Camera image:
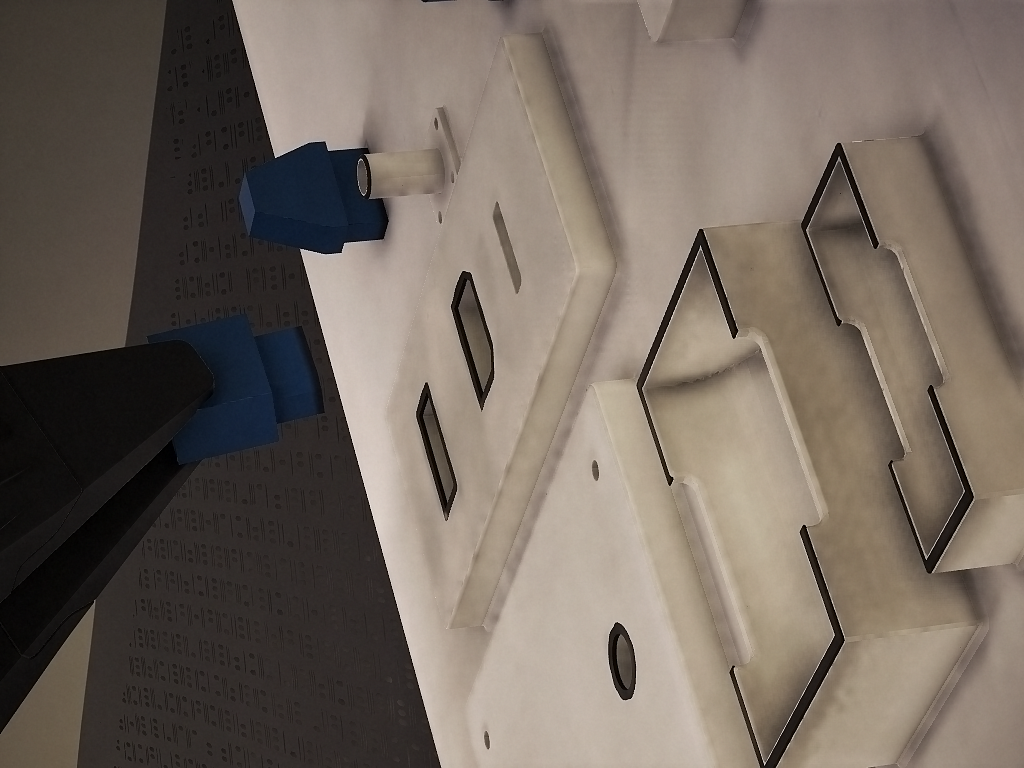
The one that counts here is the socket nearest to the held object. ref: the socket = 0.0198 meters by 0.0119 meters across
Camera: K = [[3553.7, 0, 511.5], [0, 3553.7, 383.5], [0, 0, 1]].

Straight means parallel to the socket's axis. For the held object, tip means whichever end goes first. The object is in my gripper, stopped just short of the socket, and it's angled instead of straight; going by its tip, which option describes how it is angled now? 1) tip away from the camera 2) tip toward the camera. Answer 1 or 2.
2
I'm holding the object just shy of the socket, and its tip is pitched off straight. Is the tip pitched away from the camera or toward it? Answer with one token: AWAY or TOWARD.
TOWARD
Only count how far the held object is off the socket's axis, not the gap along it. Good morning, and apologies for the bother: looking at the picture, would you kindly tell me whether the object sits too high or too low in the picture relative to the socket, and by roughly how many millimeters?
Too low, by 2.5 mm
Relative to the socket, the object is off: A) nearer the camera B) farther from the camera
B
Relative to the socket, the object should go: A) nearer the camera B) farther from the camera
A
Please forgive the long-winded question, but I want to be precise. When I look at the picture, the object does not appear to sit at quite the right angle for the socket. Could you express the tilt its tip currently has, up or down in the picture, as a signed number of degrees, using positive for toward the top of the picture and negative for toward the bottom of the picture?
+7°
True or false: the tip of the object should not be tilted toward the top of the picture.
True
